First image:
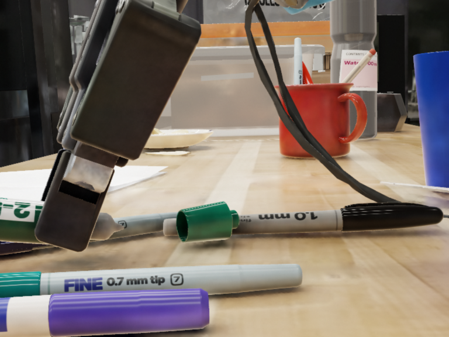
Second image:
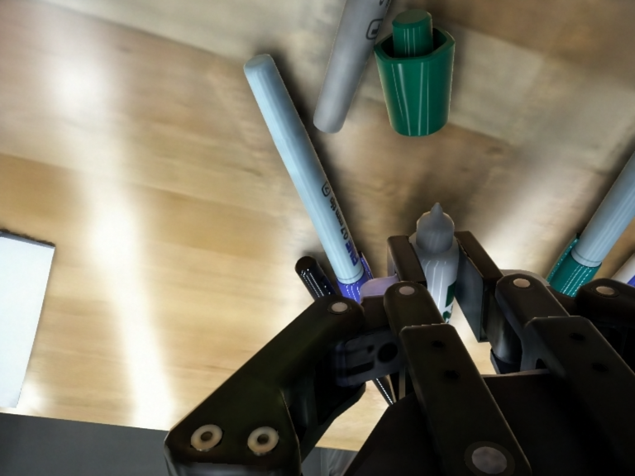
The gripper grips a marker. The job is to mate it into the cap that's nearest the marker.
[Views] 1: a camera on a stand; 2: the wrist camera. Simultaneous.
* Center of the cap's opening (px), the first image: (182,226)
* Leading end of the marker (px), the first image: (123,227)
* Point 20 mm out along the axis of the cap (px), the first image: (141,230)
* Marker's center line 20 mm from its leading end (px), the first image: (77,223)
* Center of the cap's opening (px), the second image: (419,120)
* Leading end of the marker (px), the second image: (437,203)
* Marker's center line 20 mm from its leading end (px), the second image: (432,253)
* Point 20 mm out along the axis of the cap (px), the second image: (422,176)
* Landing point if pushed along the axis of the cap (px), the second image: (434,123)
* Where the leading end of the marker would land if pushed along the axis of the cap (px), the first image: (185,221)

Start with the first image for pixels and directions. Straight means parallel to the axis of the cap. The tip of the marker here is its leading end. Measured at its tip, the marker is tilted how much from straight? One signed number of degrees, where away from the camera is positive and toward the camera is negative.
-7°

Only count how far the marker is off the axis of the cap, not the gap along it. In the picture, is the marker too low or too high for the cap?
It's too high in the picture.

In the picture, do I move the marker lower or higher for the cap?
Move it lower in the picture.

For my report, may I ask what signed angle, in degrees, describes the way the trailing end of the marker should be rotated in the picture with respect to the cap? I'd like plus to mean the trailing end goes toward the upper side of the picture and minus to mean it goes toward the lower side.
-11°

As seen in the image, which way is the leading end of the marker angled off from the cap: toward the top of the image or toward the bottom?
bottom

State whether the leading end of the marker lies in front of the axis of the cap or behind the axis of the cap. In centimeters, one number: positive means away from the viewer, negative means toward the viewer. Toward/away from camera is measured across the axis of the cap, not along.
-0.4

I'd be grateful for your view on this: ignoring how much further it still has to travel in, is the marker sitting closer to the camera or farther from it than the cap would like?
closer
